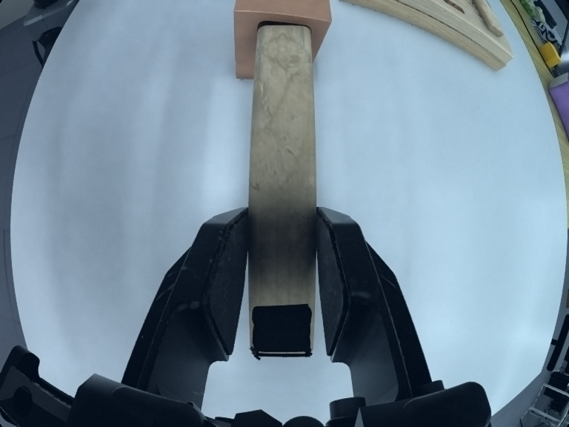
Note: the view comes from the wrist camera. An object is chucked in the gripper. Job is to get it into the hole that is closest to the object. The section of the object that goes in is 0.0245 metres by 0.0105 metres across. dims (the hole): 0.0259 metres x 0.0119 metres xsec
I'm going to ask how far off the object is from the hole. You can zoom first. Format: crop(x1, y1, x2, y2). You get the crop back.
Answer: crop(210, 0, 430, 220)
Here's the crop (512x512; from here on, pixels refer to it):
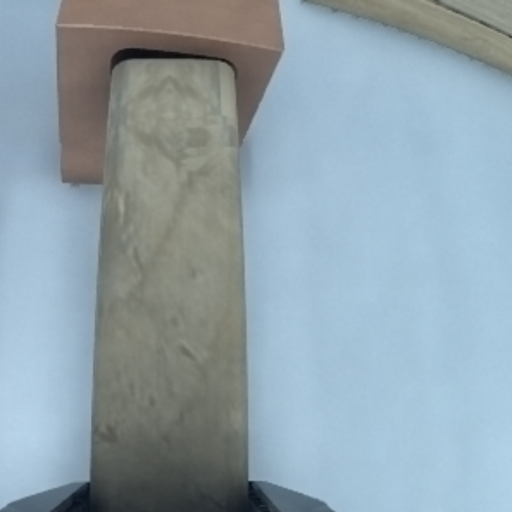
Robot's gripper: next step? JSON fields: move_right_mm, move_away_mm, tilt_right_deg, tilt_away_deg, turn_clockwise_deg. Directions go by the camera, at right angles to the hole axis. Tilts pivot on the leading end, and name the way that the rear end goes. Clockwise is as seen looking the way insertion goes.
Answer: {"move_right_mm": 0.1, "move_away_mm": 0.2, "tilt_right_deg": -1, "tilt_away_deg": 0, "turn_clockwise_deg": 8}
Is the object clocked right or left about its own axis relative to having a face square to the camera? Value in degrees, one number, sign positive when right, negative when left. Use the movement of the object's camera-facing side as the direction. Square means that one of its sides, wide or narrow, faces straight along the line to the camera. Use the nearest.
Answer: 0
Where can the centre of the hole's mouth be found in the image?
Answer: (173,71)
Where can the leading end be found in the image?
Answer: (173,73)
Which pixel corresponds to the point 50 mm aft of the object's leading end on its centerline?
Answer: (170,283)
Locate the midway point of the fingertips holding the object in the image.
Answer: (170,493)
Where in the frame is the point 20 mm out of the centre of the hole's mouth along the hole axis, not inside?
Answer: (170,141)
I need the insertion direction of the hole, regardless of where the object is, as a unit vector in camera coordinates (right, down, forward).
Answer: [0.03, -1.00, 0.05]
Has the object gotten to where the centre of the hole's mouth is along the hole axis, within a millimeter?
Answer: yes
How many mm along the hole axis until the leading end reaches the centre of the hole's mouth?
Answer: 1 mm
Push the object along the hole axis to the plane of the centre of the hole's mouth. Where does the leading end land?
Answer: (173,71)
